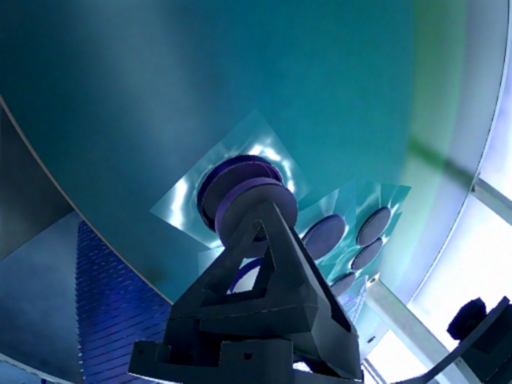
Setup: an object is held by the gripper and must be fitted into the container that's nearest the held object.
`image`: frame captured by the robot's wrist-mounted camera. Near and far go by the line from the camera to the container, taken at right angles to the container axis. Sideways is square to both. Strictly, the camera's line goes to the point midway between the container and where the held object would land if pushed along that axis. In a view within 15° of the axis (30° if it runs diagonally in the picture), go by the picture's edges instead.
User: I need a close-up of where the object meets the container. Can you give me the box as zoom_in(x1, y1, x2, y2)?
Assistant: zoom_in(160, 130, 300, 270)
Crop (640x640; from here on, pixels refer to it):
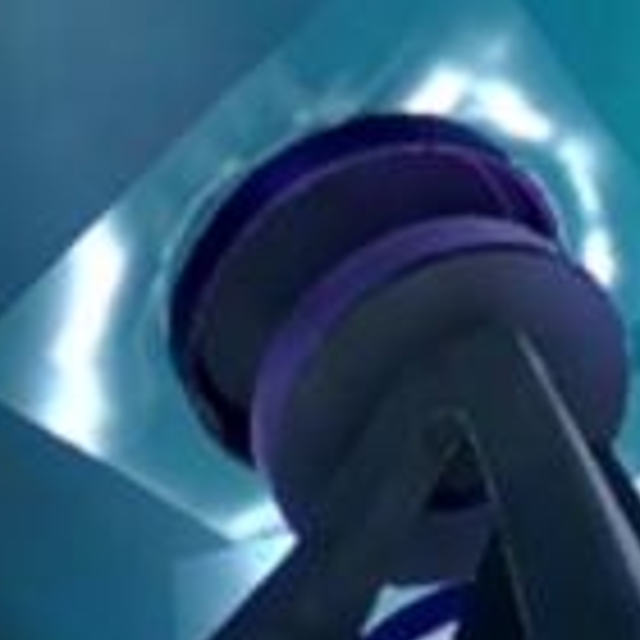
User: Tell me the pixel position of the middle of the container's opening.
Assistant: [385, 326]
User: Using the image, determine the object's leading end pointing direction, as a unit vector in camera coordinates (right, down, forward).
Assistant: [-0.42, -0.40, 0.82]
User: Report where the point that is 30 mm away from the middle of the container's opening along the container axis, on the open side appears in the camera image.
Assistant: [480, 454]
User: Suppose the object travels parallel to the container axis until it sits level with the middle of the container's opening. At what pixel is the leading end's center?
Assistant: [396, 345]
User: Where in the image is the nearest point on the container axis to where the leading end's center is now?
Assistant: [418, 371]
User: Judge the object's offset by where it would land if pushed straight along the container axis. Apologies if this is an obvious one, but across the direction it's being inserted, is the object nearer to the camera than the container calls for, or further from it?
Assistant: further
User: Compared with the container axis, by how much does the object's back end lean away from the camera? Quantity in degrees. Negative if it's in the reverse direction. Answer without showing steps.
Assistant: -9
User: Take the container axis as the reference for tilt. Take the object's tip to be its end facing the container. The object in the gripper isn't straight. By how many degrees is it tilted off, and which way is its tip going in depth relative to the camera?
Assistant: 9°, tip away from the camera
